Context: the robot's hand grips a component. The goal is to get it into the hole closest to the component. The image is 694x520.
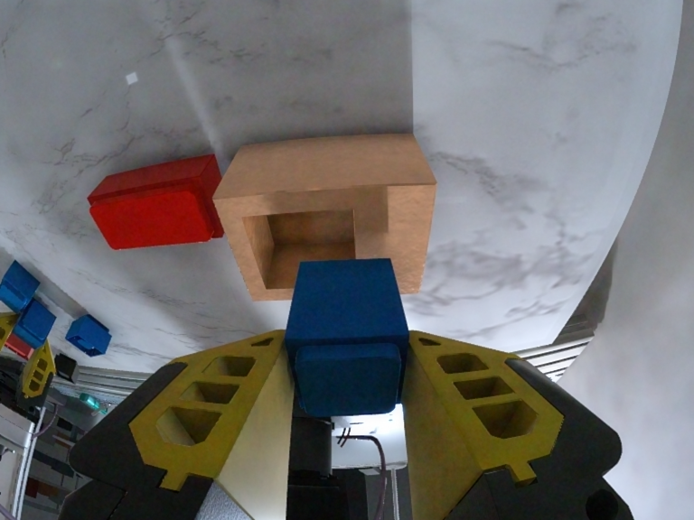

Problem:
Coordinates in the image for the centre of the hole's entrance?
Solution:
[304, 254]
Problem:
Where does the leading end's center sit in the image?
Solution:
[346, 296]
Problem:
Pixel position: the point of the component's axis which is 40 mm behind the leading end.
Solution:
[348, 382]
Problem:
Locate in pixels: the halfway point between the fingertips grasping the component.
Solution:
[346, 337]
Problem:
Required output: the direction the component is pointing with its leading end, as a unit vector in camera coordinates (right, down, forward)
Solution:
[-0.01, -0.50, 0.86]
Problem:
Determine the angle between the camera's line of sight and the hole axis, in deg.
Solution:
44 degrees
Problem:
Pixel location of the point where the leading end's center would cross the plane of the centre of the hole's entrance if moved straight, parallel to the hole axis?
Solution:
[346, 281]
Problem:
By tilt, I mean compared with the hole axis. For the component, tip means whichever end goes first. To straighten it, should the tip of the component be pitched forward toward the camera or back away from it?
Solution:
The tip should be pitched forward toward the camera.
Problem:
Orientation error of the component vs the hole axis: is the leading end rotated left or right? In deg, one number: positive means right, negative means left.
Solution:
1
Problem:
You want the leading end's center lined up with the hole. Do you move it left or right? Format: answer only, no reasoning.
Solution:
left
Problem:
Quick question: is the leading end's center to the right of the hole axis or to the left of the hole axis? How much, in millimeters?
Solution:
right, 15.9 mm
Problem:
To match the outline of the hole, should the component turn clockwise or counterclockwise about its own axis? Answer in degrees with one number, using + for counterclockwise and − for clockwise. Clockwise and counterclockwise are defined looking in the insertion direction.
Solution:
1
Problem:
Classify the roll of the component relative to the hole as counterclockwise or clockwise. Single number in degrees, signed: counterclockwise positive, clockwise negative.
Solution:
-1
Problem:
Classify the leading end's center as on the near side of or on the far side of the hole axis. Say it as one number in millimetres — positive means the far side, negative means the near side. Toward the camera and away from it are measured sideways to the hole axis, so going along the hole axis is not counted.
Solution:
14.1
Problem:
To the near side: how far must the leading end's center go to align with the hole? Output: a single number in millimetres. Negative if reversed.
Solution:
14.1
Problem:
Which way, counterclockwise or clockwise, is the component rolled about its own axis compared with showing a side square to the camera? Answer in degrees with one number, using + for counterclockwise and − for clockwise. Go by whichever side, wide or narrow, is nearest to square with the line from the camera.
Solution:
1
